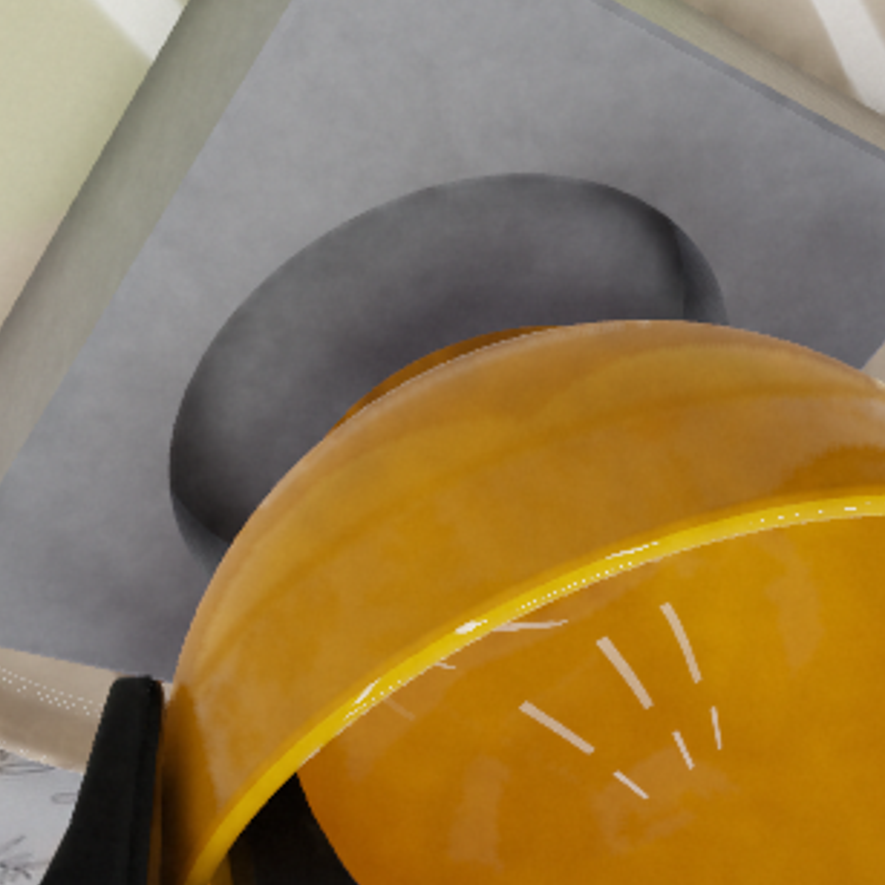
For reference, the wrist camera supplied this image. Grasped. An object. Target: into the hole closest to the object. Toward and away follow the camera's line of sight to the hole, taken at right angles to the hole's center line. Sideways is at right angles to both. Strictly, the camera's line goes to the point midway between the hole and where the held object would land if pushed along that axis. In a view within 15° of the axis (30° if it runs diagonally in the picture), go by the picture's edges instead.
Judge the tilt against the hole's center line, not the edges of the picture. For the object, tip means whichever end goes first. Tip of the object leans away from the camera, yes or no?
No
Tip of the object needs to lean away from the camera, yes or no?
Yes
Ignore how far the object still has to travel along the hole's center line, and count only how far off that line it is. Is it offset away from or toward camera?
Toward
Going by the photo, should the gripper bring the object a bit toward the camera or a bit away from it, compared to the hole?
A bit away from the camera, 6.0 mm.
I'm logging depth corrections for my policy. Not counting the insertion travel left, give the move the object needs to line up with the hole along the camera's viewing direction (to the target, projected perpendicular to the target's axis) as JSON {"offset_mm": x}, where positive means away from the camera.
{"offset_mm": 6.0}
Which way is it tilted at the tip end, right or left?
right
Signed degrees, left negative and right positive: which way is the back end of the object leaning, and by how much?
-3°
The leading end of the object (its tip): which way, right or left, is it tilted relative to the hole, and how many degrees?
Right, 3°
